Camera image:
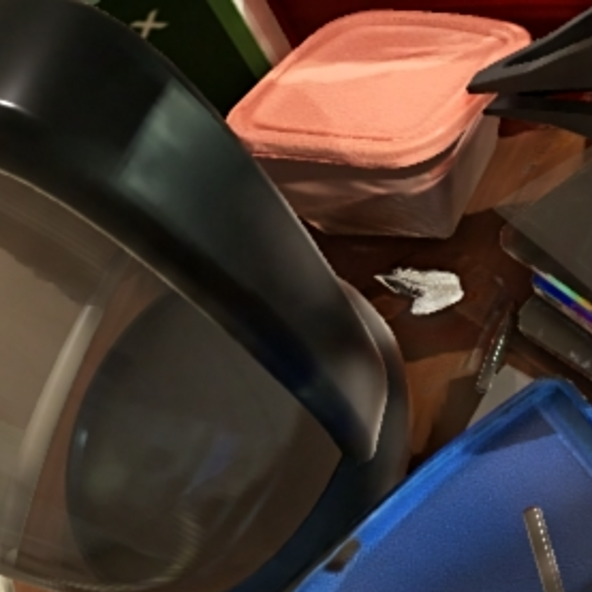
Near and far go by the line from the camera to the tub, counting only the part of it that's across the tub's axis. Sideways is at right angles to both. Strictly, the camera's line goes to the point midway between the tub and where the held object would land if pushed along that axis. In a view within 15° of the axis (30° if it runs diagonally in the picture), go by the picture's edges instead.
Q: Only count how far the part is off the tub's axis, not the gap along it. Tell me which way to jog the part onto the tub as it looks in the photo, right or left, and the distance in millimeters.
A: Left, 5 millimeters

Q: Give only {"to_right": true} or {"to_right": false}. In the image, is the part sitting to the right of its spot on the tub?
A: {"to_right": true}

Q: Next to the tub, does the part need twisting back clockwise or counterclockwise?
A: counterclockwise

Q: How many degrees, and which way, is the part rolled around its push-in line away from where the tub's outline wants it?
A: 8° clockwise.

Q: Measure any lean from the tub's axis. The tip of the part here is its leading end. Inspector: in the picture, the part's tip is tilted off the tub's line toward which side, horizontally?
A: Left
